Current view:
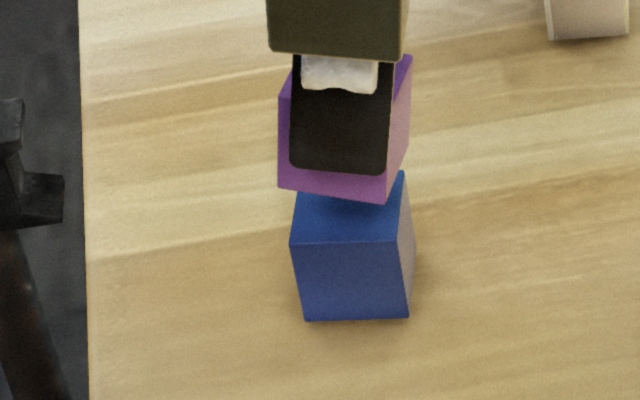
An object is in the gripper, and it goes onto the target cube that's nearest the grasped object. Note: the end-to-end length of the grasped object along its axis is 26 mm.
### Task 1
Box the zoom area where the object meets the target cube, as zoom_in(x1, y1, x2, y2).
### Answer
zoom_in(180, 80, 430, 330)
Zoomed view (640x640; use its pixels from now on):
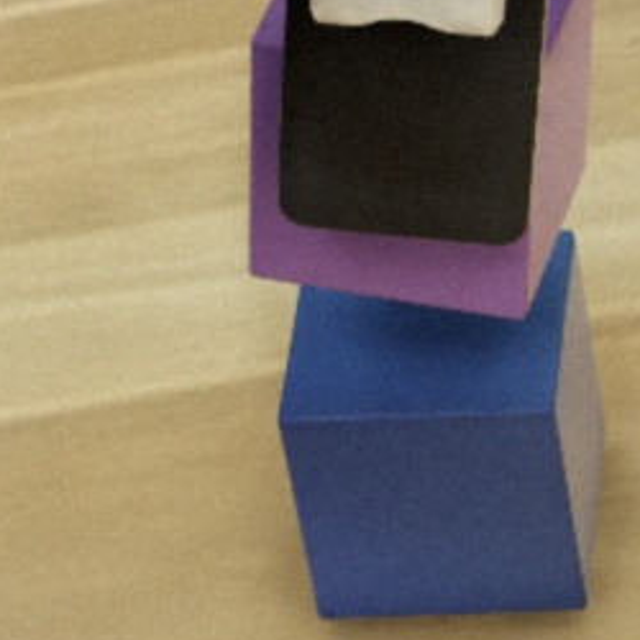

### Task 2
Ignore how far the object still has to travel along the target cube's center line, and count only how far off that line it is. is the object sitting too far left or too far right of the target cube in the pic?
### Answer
too far right

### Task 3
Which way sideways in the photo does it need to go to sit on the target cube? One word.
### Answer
left

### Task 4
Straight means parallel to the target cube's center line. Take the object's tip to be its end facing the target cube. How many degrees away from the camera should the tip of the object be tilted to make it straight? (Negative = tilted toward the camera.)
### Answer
4°

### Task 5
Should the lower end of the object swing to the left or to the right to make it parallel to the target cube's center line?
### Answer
right

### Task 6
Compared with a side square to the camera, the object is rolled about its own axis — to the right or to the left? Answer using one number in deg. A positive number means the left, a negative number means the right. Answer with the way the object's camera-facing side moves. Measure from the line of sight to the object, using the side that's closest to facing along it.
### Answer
+13

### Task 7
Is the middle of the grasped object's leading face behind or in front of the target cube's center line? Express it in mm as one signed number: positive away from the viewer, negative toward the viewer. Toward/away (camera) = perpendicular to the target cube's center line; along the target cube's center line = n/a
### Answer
0.0

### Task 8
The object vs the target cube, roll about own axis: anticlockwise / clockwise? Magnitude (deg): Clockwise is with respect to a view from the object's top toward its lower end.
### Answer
clockwise, 8°

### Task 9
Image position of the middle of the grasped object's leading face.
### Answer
x=419, y=223

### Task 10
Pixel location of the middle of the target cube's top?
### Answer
x=427, y=321

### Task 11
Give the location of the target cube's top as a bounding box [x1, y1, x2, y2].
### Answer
[273, 225, 576, 421]

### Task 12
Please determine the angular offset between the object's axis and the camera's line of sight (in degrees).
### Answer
56°

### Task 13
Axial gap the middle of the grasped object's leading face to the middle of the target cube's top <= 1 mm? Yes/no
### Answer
no

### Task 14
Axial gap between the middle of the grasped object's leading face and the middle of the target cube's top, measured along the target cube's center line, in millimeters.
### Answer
11.6 mm

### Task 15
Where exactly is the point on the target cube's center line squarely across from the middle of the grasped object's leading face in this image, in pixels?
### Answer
x=409, y=225

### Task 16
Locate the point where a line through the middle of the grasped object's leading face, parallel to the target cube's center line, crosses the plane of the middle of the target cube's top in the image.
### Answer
x=436, y=319
